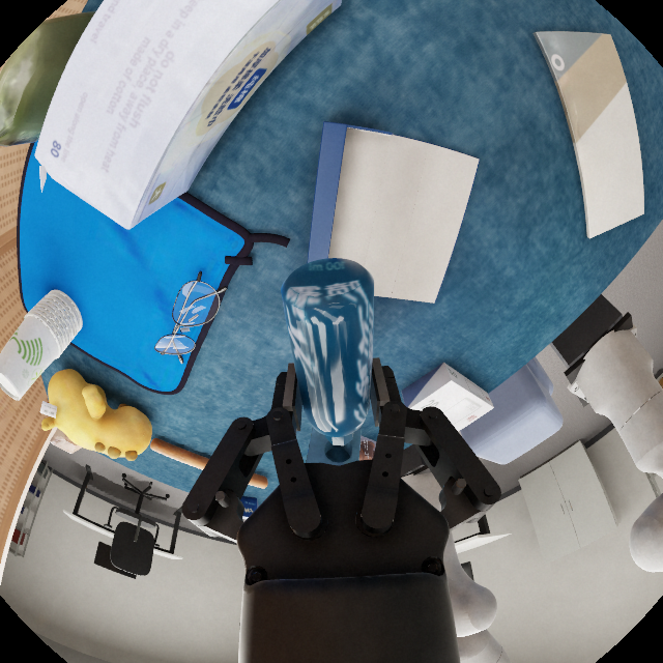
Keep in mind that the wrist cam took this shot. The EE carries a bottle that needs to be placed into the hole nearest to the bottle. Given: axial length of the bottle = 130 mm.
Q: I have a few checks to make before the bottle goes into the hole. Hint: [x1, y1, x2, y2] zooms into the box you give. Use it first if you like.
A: [280, 340, 420, 480]
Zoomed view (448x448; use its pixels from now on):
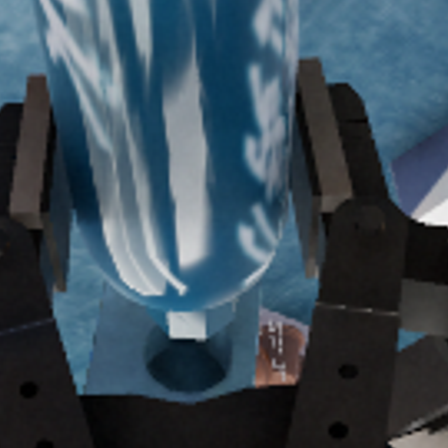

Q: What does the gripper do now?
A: Tilt the bottle's rear end 6° right, pivoting on its leading end. Shift the bottle 1 mm right and 3 mm closer to the camera. Then push it straight in.
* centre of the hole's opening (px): x=188, y=352
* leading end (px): x=192, y=301
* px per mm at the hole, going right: 4.1
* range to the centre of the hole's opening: 23.5 cm
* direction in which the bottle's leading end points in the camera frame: [0.06, 0.77, 0.63]
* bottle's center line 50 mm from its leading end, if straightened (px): x=210, y=164
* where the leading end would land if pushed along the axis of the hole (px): x=187, y=340
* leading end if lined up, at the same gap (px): x=194, y=313
